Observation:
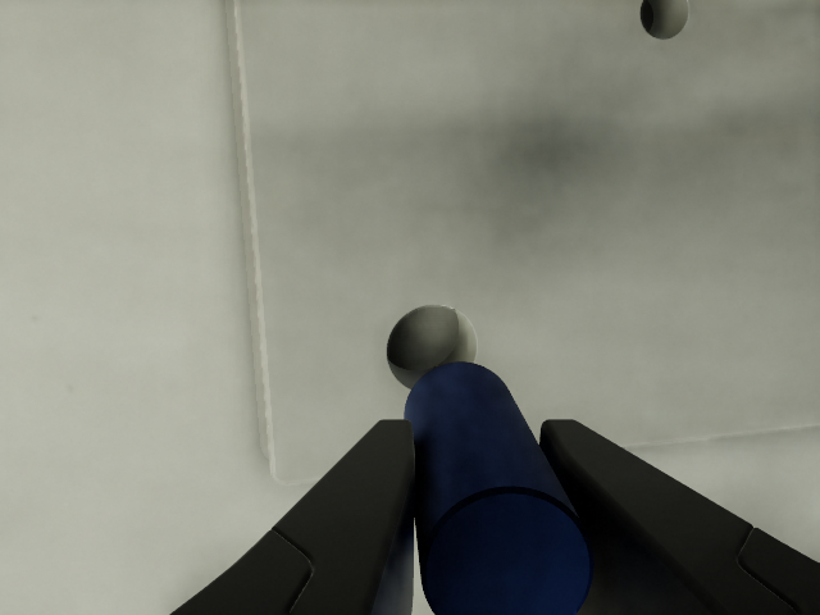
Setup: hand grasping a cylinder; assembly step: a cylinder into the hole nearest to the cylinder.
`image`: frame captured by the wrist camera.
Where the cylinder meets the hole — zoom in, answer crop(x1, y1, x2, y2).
crop(330, 155, 790, 615)
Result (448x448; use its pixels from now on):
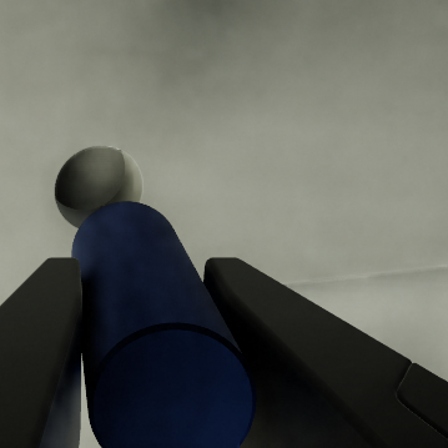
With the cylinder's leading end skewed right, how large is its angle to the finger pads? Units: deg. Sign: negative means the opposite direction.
-1
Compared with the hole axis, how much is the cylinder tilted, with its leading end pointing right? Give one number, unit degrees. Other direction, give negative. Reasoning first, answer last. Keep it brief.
Leading end at x=125, y=252
30 mm back along its center line: x=149, y=329
If it were straight, that would be at x=185, y=341
The difference has a component of 36.0 px left
At about 8.18 px/mm, that's 36.0 / 8.18 = 4.4 mm
Its back end leans asin(4.4 / 30) = 8° that way, so its leading end points right
=> 8
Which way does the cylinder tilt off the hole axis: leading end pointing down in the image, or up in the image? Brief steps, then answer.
Leading end at x=125, y=252
30 mm back along its center line: x=149, y=329
If it were straight, that would be at x=185, y=341
The difference has a component of 13.9 px up in the image
At about 7.77 px/mm, that's 13.9 / 7.77 = 1.8 mm
Its back end leans asin(1.8 / 30) = 3° that way, so its leading end points down in the image
=> Down
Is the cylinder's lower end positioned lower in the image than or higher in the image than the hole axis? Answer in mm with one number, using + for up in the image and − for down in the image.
-0.2
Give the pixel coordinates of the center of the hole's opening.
x=99, y=189
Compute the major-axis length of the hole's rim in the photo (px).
89 px
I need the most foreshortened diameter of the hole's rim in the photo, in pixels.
82 px
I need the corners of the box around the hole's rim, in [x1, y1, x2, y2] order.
[55, 146, 142, 231]
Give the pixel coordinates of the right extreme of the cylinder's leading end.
x=179, y=251
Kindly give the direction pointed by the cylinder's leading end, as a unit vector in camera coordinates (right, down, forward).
[-0.04, -0.18, 0.98]
